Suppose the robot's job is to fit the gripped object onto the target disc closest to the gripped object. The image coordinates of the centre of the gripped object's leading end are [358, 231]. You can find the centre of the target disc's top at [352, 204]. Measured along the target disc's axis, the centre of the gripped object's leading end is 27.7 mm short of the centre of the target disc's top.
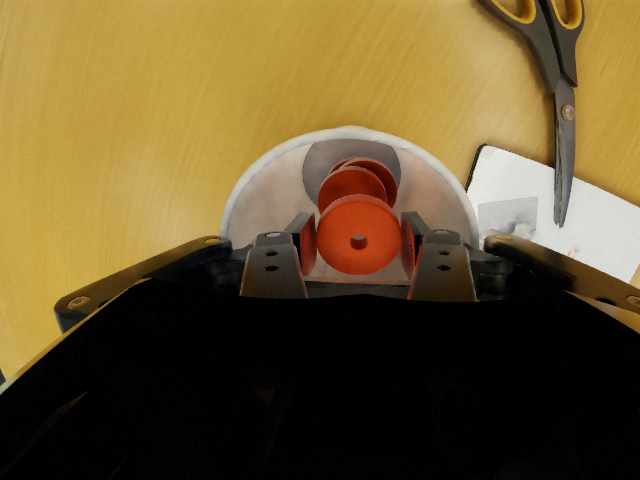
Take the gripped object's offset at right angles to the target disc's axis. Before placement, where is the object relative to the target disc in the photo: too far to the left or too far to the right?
It's too far to the right.
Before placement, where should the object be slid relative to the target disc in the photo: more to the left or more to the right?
It should be slid more to the left.
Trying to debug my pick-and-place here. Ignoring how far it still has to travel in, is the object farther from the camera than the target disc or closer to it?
Farther
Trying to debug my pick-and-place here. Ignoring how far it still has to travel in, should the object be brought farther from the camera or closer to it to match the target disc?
Closer
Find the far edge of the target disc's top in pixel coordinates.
[352, 235]
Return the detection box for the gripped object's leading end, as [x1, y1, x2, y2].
[317, 193, 399, 264]
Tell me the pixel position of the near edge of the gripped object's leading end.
[359, 193]
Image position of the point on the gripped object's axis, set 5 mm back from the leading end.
[358, 236]
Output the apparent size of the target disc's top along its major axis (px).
69
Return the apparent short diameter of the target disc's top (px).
64
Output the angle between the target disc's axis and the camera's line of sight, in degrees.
22
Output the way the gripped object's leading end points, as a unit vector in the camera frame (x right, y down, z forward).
[0.09, -0.52, 0.85]
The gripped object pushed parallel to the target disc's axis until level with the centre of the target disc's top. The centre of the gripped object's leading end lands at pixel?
[358, 207]
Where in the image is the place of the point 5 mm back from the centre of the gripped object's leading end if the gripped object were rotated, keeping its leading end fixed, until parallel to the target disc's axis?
[358, 236]
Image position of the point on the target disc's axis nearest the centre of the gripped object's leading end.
[351, 227]
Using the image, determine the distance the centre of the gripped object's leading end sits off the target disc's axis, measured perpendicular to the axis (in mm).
3.6
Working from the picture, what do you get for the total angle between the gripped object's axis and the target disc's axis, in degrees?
3
